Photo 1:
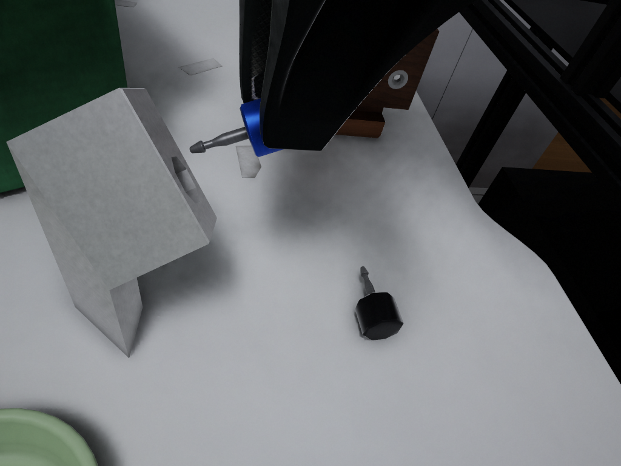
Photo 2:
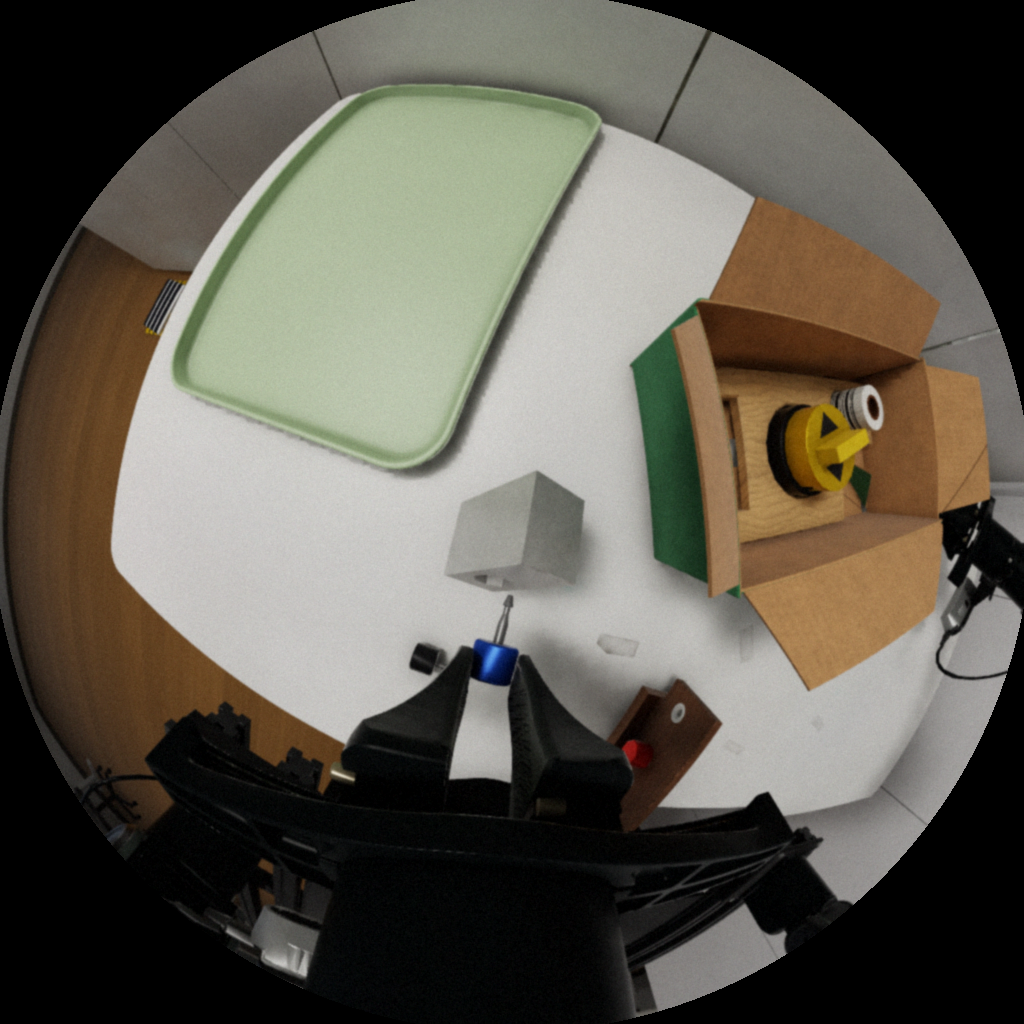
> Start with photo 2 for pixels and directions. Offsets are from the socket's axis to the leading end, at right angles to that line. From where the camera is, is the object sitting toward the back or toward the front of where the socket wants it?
front
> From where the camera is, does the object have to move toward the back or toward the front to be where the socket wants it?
back
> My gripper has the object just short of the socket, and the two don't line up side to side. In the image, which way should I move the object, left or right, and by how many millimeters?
Left, 7.5 mm
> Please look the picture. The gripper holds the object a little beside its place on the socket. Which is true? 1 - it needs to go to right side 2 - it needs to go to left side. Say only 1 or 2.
2
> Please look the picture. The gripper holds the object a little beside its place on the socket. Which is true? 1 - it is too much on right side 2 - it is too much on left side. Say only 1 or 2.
1
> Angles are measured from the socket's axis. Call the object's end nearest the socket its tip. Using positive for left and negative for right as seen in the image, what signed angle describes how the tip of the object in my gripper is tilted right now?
-4.5°
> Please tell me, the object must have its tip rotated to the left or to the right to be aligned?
To the left.
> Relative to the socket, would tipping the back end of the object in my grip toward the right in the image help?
Yes
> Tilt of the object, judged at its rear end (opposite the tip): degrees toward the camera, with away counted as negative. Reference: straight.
-6.2°
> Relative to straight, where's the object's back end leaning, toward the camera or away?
It's leaning away from the camera.
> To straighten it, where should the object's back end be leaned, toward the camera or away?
It should be leaned toward the camera.
